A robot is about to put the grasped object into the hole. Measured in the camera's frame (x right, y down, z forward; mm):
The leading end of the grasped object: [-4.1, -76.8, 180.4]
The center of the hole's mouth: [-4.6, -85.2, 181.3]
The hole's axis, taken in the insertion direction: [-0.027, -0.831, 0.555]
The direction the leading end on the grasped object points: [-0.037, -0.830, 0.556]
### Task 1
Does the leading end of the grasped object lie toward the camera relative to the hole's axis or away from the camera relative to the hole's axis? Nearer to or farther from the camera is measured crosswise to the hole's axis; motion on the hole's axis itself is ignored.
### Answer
Away
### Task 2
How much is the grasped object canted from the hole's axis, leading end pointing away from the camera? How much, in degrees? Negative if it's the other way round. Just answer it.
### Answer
0
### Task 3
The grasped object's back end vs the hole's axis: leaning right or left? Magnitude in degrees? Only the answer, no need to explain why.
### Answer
1° right
